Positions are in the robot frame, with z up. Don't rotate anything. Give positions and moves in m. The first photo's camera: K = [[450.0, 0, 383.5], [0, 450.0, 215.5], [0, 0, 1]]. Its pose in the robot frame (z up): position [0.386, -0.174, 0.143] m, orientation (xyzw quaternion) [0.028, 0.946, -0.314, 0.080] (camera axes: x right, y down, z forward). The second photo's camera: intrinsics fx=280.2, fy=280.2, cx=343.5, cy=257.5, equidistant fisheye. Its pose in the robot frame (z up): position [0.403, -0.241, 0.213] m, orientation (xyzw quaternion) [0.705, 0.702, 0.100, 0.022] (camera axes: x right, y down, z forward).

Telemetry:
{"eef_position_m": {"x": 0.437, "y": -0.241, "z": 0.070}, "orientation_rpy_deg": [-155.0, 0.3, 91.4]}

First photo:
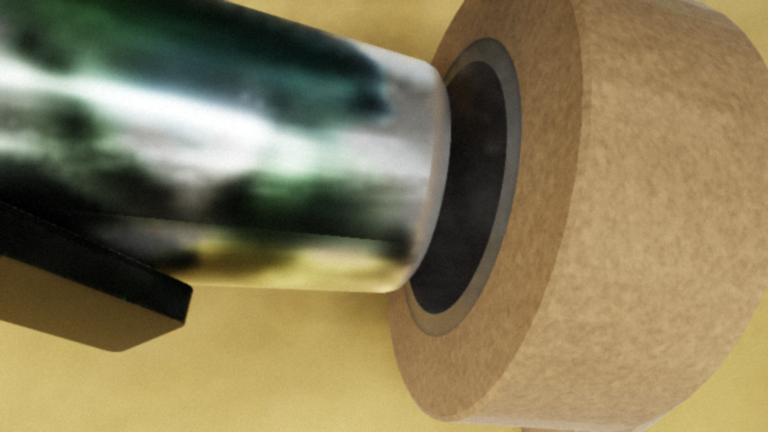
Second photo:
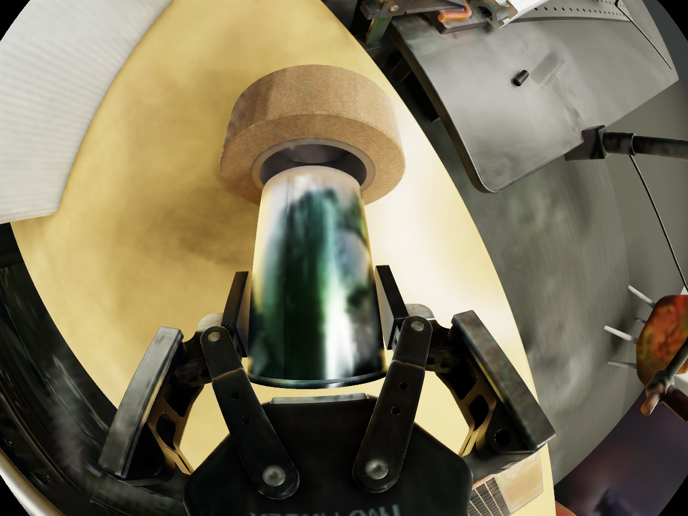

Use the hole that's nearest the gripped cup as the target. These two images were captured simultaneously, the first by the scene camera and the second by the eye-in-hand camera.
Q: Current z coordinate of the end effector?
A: 0.070

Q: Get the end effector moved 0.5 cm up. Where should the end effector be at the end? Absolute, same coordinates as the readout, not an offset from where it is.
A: {"x": 0.437, "y": -0.241, "z": 0.075}
